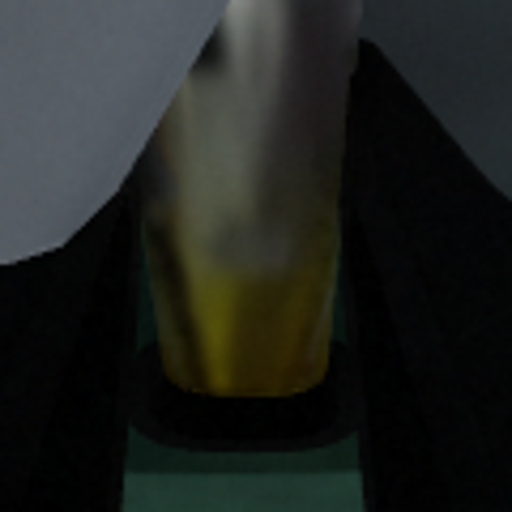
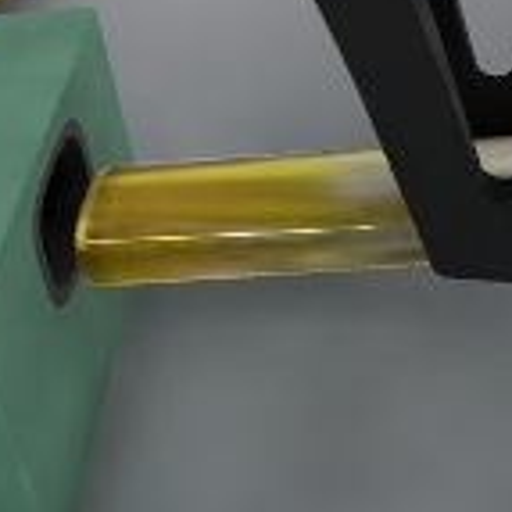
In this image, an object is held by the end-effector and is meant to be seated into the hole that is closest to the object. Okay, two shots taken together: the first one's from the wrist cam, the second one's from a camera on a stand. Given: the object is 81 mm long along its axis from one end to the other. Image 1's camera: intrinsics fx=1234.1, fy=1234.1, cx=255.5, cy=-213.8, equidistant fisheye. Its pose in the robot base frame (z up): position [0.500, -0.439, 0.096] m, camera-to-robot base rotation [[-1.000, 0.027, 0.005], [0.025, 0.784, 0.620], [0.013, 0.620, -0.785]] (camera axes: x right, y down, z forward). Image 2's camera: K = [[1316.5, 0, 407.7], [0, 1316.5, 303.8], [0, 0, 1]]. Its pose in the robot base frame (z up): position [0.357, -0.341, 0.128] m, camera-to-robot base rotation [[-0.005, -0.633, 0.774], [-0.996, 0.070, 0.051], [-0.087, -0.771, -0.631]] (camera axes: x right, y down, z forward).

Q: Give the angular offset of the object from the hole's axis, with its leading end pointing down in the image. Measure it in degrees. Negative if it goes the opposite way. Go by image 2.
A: 0
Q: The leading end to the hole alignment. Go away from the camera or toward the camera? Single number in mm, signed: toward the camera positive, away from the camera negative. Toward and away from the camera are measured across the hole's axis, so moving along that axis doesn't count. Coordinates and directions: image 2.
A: 1.4
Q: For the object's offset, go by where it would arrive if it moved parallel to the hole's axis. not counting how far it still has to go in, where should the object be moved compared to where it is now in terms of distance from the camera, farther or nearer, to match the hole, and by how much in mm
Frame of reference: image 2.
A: nearer, 1.4 mm
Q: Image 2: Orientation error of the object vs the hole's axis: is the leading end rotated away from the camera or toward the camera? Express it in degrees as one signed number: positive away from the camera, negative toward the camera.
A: 1
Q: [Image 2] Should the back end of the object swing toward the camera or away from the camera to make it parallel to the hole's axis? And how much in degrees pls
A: Away, 1 degree
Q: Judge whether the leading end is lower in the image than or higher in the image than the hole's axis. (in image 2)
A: Lower
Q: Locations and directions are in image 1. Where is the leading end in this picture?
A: (245, 365)
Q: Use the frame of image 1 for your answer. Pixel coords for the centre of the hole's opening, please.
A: (245, 390)
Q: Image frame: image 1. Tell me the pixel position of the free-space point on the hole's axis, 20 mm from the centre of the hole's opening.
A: (240, 324)
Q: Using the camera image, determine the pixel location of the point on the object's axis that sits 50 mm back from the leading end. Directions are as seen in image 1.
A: (239, 154)
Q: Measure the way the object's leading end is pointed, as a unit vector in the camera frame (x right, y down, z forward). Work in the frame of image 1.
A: [0.01, 0.78, 0.62]
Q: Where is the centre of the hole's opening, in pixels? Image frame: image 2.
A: (67, 210)
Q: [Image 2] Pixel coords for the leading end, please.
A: (89, 225)
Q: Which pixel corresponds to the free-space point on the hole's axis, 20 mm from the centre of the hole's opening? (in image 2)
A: (212, 199)
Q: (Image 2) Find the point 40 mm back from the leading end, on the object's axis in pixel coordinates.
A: (378, 205)
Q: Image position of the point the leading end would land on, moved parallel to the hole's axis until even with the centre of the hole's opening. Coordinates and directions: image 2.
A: (72, 226)
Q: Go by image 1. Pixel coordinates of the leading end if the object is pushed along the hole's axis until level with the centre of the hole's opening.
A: (246, 372)
